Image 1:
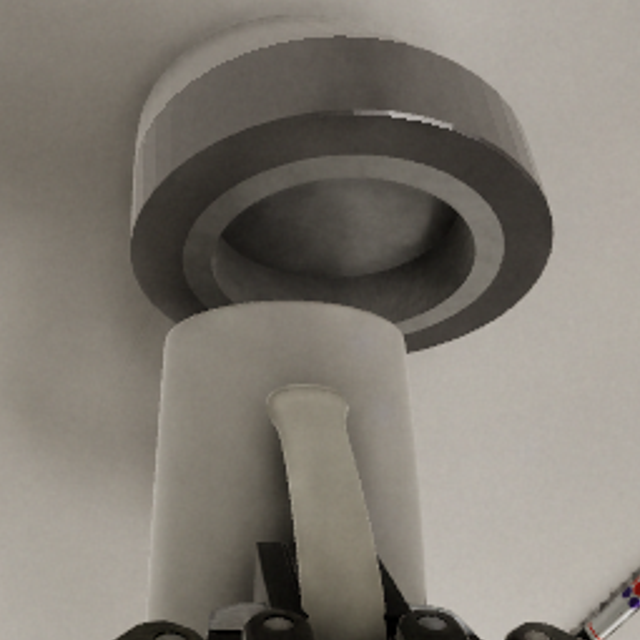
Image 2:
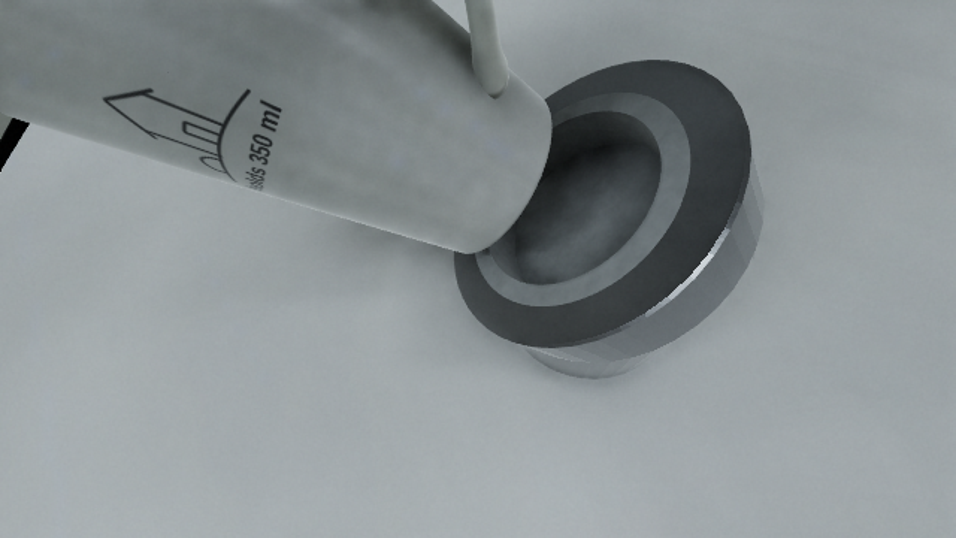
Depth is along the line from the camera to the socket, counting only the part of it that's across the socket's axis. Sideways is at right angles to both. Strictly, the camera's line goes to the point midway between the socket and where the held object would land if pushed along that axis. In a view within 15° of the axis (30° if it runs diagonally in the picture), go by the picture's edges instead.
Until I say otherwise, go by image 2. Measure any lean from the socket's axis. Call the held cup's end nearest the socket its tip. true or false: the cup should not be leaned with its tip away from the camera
false
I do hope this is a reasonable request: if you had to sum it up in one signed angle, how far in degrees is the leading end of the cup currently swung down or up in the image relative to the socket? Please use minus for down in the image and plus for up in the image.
+10°
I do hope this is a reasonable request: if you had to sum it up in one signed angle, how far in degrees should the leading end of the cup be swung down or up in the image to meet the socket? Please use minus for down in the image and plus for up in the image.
-10°
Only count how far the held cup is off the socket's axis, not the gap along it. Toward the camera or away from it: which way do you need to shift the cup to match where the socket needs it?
Toward
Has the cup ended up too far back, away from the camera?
Yes
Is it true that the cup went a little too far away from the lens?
Yes
